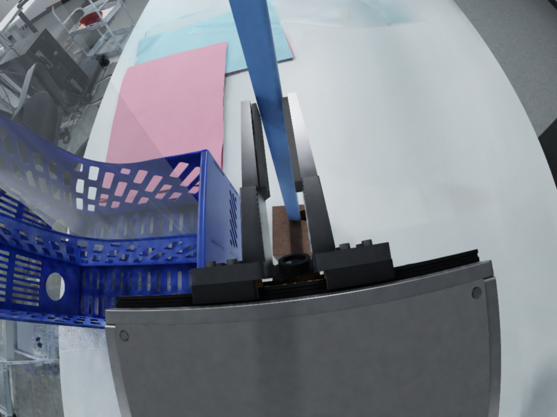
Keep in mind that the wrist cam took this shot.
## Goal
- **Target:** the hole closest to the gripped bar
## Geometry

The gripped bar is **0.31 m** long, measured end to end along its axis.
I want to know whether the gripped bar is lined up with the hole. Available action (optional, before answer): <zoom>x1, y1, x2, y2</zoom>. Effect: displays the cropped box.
<zoom>250, 170, 350, 270</zoom>
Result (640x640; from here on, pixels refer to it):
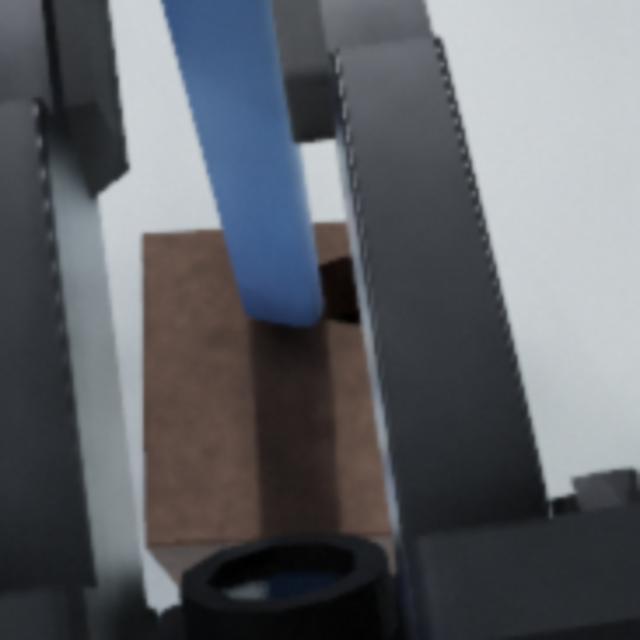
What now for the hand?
Move the gripped bar 8.9 mm to the right. Then push it straight in.
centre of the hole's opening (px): (336, 290)
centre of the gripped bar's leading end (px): (284, 305)
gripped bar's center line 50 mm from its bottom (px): (260, 189)
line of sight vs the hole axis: 19 deg
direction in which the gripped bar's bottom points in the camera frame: [0.12, 0.35, 0.93]
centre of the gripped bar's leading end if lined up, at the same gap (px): (335, 285)
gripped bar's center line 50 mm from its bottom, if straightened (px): (254, 193)
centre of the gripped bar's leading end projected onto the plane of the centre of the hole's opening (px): (285, 310)
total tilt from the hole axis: 1 deg
